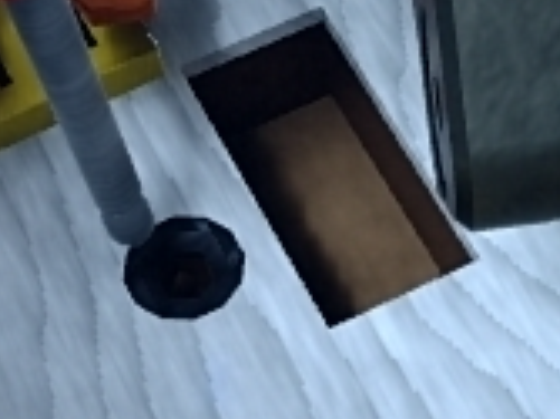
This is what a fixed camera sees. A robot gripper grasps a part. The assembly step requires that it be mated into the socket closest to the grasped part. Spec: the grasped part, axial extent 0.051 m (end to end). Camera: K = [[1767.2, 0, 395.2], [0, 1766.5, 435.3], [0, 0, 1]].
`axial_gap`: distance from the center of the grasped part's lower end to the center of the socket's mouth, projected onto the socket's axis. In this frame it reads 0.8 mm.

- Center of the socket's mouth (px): [184, 267]
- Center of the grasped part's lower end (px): [136, 239]
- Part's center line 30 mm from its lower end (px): [49, 32]
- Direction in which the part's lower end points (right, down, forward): [0.06, 0.36, 0.93]
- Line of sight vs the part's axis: 29.8°
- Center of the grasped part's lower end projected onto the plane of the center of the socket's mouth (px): [138, 244]

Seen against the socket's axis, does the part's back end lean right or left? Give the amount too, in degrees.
Left, 2.7°

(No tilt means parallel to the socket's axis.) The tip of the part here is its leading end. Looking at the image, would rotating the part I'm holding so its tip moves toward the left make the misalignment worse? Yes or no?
No

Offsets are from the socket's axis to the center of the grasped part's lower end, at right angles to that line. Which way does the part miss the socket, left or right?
left

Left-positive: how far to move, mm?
-3 mm

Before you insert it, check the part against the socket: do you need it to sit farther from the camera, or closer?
Closer

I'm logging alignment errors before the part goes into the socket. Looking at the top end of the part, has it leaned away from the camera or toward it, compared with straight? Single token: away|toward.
toward

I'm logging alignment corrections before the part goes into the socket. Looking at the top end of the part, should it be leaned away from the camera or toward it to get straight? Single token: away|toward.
away
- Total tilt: 4.8°
